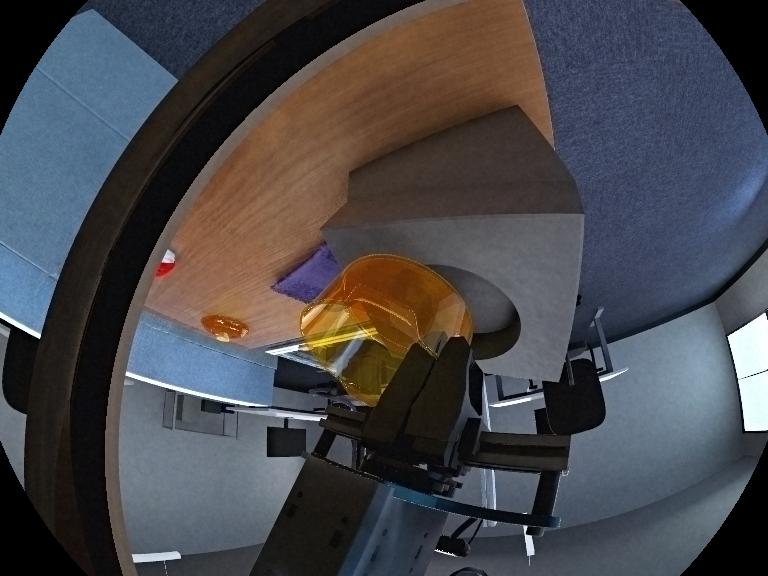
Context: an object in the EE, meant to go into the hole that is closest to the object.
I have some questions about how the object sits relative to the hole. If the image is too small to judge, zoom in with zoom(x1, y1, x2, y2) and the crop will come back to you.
zoom(220, 70, 600, 450)
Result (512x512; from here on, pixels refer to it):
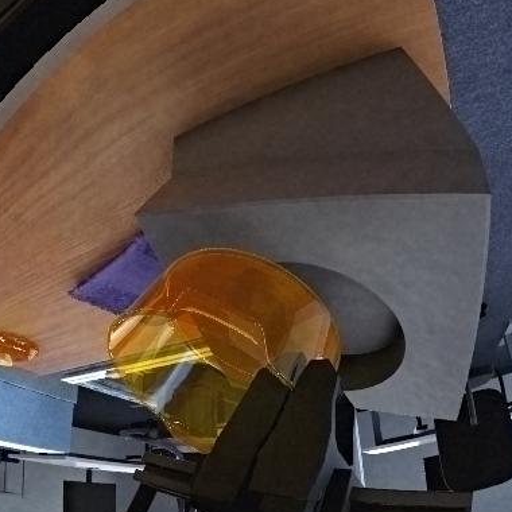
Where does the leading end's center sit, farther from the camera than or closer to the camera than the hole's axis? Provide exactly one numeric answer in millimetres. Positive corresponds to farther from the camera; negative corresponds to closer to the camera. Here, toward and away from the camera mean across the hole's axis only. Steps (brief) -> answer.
Leading end at (247, 327), hole at (309, 337)
Gap along the axis ≈ 10.7 mm
Pushed straight in, it lands at (256, 309)
Its miss has a component of 3.9 px closer to the camera
Scale that way ≈ 1.39 px/mm
Offset = 3.9 / 1.39 = 2.8 mm
Final answer: -2.8
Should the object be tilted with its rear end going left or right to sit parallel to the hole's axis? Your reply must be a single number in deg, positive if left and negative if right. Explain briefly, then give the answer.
Leading end at (247, 327)
30 mm back along its center line: (213, 382)
If it were straight, that would be at (215, 387)
The difference has a component of 3.4 px left
At about 2.7 px/mm, that's 3.4 / 2.7 = 1.3 mm
Its rear end leans asin(1.3 / 30) = 2° that way, so its leading end points right
Final answer: -2
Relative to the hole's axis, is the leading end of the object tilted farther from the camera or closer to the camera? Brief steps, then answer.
Leading end at (247, 327)
30 mm back along its center line: (213, 382)
If it were straight, that would be at (215, 387)
The difference has a component of 2.6 px closer to the camera
At about 1.12 px/mm, that's 2.6 / 1.12 = 2.3 mm
Its rear end leans asin(2.3 / 30) = 4° that way, so its leading end points farther from the camera
Final answer: Farther
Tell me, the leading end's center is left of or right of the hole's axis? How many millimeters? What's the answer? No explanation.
Left, 25.7 mm
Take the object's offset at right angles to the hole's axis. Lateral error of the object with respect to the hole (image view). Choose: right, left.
Left
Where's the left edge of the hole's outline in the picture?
(222, 298)
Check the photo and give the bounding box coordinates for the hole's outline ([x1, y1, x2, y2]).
[222, 261, 405, 391]
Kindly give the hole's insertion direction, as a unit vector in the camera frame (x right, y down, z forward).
[0.42, -0.69, 0.59]
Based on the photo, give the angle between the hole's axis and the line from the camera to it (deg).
54 deg
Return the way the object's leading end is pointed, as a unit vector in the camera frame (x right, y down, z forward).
[0.45, -0.62, 0.64]
